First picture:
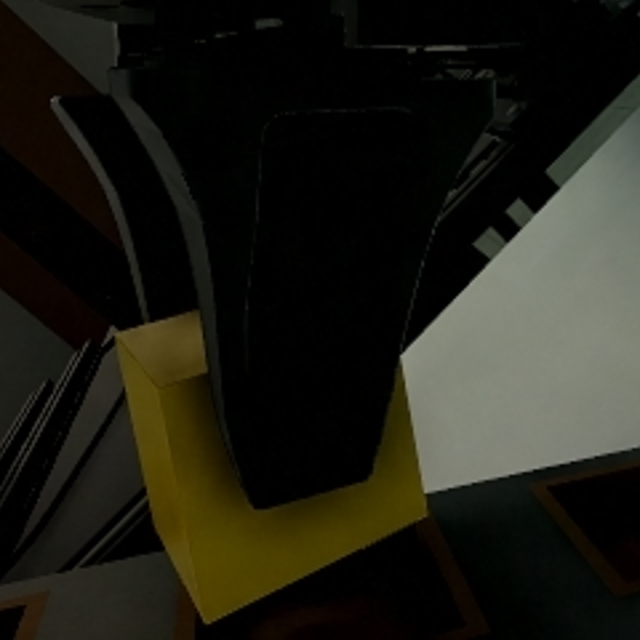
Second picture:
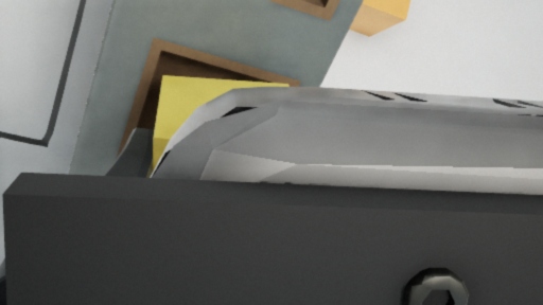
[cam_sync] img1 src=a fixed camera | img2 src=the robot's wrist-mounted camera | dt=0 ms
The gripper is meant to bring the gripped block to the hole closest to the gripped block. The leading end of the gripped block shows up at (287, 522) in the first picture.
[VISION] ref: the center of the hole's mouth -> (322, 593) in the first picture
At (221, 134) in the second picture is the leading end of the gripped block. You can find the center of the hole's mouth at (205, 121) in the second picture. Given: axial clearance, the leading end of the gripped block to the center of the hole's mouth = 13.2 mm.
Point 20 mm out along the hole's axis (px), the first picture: (315, 489)
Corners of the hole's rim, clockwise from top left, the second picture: (161, 49), (287, 87), (243, 182), (127, 154)
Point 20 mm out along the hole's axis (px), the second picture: (206, 156)
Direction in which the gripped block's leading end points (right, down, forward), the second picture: [-0.09, -0.51, 0.86]
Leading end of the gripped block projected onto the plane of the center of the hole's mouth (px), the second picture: (220, 112)
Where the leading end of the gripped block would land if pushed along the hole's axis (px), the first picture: (292, 590)

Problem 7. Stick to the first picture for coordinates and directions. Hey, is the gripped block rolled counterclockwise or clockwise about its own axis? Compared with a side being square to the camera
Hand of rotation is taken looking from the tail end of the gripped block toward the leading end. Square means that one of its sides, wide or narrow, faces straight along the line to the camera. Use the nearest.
Counterclockwise

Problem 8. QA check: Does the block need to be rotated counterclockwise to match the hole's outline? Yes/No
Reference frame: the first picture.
No

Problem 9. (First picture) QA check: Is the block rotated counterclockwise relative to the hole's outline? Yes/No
Yes

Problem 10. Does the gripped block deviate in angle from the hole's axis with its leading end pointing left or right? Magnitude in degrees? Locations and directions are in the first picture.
6° right

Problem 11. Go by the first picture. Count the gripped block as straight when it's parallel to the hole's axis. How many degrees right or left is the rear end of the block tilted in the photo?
6° left.

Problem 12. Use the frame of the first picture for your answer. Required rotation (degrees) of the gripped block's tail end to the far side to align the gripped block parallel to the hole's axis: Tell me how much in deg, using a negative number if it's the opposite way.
3

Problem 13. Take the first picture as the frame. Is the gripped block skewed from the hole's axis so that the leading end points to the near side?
No

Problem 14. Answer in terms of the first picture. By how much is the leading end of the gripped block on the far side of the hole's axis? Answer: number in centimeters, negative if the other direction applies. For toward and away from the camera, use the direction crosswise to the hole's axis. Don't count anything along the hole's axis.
0.34

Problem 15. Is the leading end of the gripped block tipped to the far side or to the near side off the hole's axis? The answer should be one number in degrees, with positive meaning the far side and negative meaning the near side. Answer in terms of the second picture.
7

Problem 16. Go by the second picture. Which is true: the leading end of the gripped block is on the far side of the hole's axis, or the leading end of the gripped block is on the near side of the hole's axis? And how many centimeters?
0.37 cm to the near side

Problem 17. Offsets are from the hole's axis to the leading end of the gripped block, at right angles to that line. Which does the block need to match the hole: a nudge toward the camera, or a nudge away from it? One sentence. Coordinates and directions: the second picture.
It needs a nudge away from the camera.
